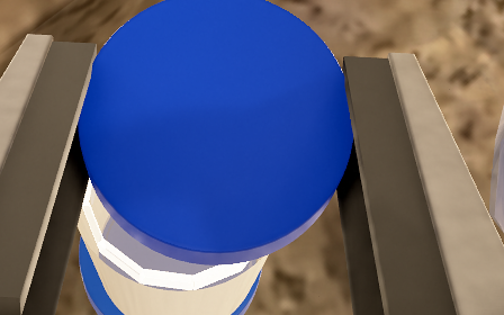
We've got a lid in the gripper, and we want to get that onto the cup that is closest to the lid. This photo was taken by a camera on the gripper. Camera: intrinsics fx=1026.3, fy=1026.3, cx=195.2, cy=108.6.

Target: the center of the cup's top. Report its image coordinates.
(180, 183)
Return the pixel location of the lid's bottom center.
(214, 134)
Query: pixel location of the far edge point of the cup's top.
(189, 91)
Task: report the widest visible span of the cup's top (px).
199 px
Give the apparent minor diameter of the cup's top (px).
187 px
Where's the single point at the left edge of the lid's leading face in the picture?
(83, 123)
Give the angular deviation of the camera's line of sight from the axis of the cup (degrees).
19 degrees
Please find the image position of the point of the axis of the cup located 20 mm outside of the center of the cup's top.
(182, 146)
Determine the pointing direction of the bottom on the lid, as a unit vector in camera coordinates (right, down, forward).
[-0.01, 0.32, 0.95]
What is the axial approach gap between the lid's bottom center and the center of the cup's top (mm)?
26.3 mm
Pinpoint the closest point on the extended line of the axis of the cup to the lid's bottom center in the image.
(183, 133)
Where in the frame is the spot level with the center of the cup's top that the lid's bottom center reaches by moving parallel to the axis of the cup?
(208, 183)
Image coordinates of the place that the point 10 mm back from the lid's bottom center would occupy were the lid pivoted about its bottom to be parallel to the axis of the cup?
(217, 111)
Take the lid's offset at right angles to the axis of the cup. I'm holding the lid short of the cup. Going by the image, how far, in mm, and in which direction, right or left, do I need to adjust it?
5.4 mm, left
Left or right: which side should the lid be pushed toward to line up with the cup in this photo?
left
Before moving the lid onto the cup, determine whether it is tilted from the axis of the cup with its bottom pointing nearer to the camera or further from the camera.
Further
